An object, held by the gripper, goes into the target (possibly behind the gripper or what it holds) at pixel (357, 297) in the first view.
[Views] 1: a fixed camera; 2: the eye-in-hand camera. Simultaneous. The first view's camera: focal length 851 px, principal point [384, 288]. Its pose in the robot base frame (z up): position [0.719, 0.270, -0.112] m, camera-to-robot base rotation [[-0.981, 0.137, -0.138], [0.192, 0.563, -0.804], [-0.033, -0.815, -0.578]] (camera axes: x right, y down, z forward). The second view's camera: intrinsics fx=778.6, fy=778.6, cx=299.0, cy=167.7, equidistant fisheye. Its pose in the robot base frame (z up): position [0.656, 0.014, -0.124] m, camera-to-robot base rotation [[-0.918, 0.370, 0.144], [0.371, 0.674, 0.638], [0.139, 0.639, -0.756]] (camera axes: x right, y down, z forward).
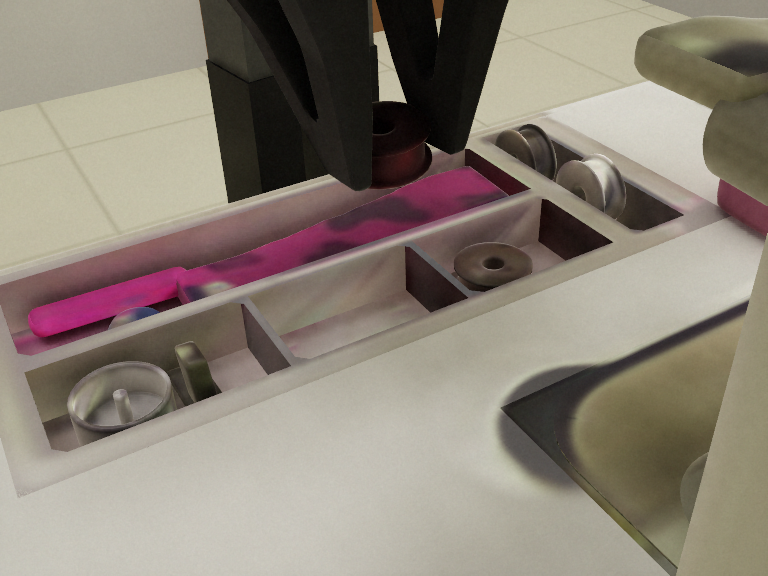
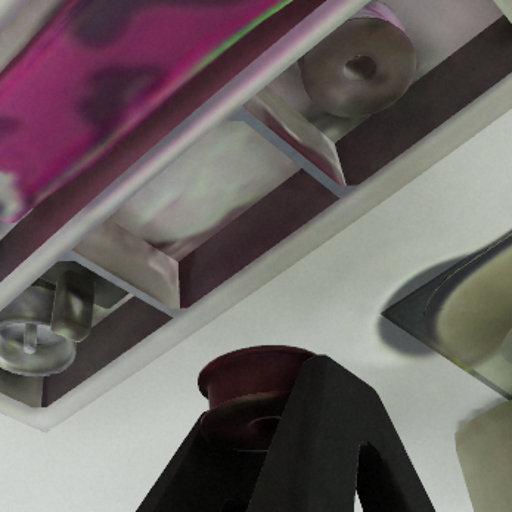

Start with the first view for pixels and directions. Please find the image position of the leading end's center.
[383, 161]
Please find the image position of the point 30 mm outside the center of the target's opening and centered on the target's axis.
[350, 185]
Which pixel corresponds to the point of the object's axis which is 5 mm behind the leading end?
[381, 141]
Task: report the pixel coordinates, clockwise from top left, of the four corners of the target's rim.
[247, 296], [405, 242], [469, 298], [299, 363]
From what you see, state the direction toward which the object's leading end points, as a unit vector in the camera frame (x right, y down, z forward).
[0.07, 0.74, 0.67]
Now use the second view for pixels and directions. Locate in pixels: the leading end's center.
[263, 377]
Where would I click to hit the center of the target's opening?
[202, 224]
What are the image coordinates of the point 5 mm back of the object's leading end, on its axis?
[266, 405]
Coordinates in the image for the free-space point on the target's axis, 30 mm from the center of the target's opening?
[212, 352]
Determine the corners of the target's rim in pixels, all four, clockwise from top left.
[70, 249], [233, 112], [340, 198], [180, 313]
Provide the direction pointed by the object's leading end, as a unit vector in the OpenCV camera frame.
[-0.12, -0.73, 0.67]
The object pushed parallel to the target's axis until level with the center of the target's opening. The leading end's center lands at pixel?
[242, 219]
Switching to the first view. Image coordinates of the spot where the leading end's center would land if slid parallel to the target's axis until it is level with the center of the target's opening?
[388, 299]
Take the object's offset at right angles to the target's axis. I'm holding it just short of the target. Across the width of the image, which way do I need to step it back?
To the left.
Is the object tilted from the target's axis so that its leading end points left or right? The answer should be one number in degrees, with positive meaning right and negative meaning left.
3
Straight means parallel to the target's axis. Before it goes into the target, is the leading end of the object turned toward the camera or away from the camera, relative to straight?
away
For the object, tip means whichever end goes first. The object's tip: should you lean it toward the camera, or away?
toward
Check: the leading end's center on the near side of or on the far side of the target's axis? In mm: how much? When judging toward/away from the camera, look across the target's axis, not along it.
Near side, 1.4 mm
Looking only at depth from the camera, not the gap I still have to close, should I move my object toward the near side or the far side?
Toward the far side.
